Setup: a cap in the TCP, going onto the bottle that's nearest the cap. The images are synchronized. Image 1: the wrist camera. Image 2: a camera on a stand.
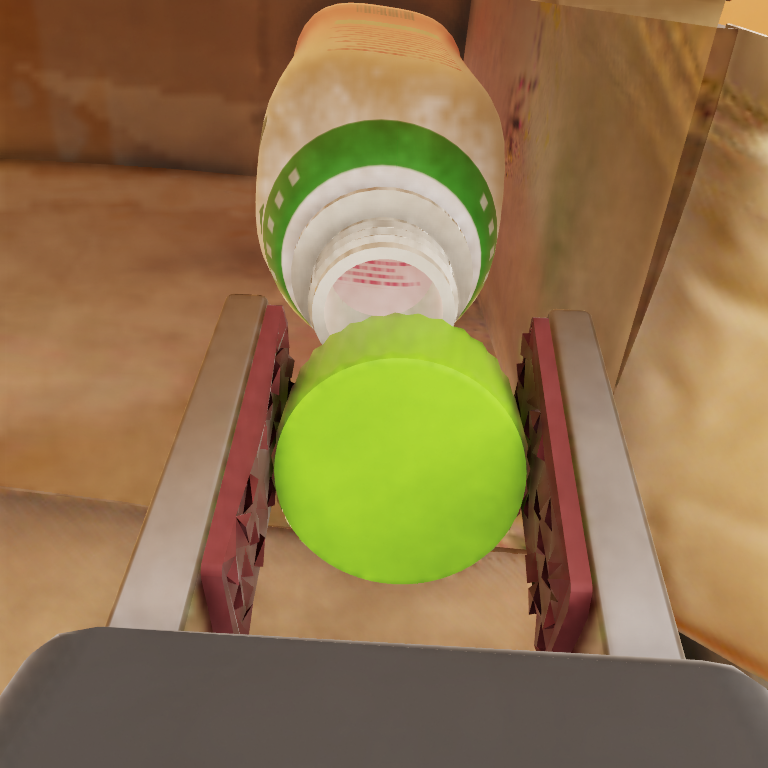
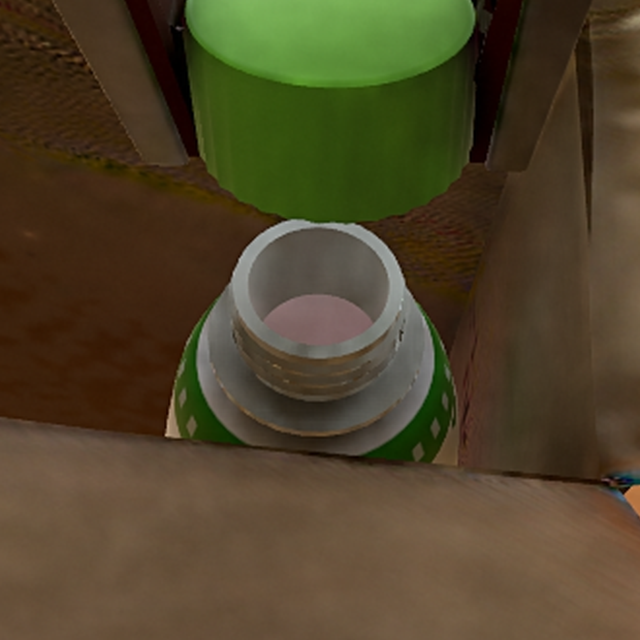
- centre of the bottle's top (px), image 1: [383, 314]
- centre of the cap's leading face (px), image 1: [401, 423]
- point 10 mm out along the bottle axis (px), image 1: [384, 342]
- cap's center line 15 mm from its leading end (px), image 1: [399, 473]
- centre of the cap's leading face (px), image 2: [337, 134]
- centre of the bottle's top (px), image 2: [319, 284]
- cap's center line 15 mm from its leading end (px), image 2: [333, 16]
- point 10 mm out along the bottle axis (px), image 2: [320, 244]
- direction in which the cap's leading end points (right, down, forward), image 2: [-0.08, 0.67, 0.74]
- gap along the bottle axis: 32 mm
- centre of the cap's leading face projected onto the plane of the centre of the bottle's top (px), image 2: [331, 284]
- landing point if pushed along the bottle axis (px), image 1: [394, 314]

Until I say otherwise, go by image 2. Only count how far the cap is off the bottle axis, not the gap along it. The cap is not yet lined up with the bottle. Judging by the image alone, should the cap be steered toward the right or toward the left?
Toward the left

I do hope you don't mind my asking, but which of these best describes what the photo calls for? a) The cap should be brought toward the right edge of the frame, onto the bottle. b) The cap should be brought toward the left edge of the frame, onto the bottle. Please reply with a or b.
b

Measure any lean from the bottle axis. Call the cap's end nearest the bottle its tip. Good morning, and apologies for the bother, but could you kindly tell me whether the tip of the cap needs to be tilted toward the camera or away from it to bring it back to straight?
Away

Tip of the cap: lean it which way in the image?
Left

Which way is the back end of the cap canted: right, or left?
It's canted left.
